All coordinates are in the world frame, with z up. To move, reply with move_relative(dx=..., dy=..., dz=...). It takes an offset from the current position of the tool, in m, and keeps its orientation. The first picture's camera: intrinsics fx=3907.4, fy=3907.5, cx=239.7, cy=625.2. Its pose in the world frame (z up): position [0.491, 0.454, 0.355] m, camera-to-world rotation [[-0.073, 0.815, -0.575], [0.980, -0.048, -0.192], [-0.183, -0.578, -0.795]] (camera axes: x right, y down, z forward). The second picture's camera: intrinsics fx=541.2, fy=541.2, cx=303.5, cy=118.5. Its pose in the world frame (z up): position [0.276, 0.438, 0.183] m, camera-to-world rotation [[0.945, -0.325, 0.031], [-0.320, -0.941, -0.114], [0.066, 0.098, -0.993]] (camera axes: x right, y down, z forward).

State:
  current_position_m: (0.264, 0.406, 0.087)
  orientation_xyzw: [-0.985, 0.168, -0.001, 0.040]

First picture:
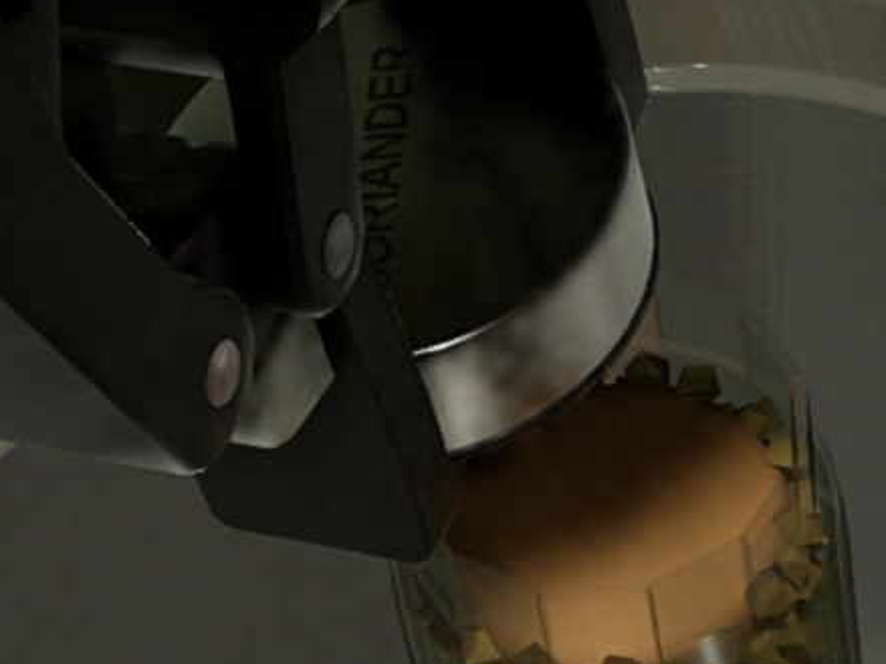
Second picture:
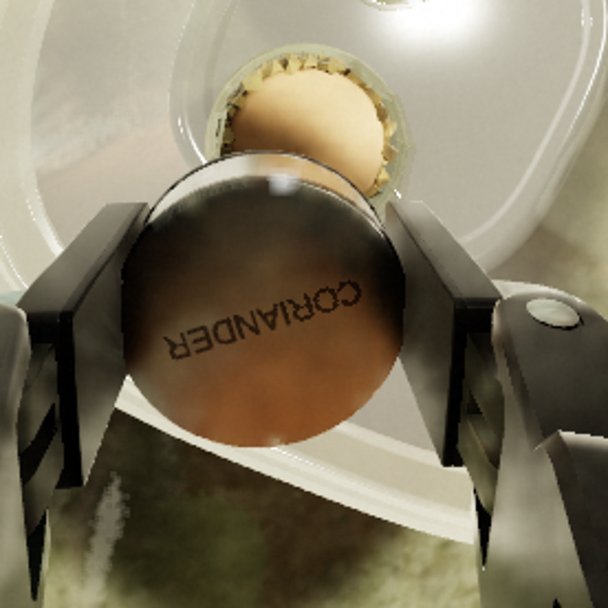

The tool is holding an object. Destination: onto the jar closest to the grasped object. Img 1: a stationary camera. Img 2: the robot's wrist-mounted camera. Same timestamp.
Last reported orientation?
[-0.985, 0.168, -0.001, 0.040]
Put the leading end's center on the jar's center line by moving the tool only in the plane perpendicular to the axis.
move_relative(dx=0.015, dy=0.016, dz=0.000)
